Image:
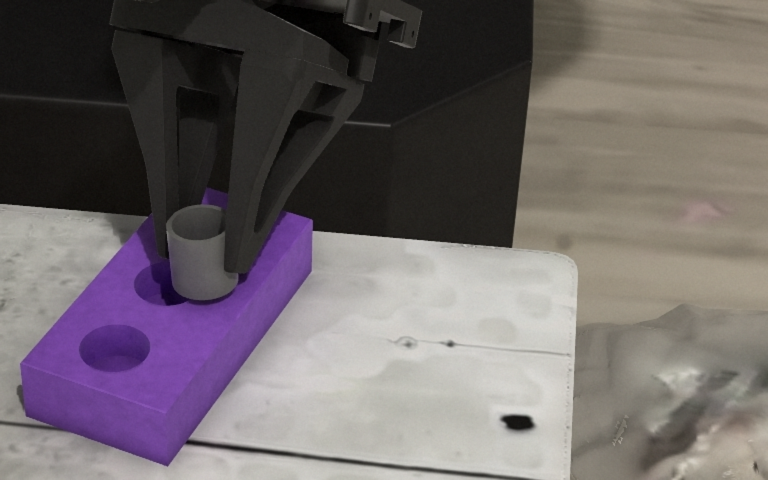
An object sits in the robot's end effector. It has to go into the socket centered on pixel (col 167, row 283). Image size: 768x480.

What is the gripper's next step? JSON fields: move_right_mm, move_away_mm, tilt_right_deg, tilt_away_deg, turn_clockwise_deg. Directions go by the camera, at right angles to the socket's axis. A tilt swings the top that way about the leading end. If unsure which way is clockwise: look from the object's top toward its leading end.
{"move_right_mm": -13.0, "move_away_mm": 2.7, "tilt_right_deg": 3, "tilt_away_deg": -4, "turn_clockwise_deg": 0}
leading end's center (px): (205, 280)
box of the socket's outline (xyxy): [133, 261, 201, 305]
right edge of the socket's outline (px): (202, 282)
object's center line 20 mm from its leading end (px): (200, 233)
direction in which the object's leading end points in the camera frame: [0.02, 0.81, 0.58]
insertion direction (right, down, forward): [-0.04, 0.78, 0.63]
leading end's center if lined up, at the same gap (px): (167, 276)
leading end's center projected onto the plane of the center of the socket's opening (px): (205, 287)
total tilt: 5°
